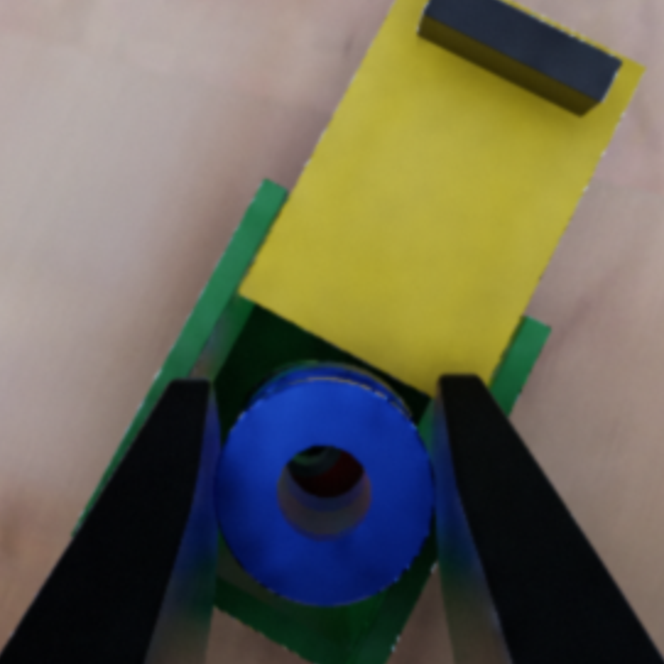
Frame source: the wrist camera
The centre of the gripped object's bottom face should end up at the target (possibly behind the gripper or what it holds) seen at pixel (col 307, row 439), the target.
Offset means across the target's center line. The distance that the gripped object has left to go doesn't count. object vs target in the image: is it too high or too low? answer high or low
high
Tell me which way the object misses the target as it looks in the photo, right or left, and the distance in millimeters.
Right, 2 millimeters
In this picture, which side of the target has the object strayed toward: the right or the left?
It has strayed toward the right.
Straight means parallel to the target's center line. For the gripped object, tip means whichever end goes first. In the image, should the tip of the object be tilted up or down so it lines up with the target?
down
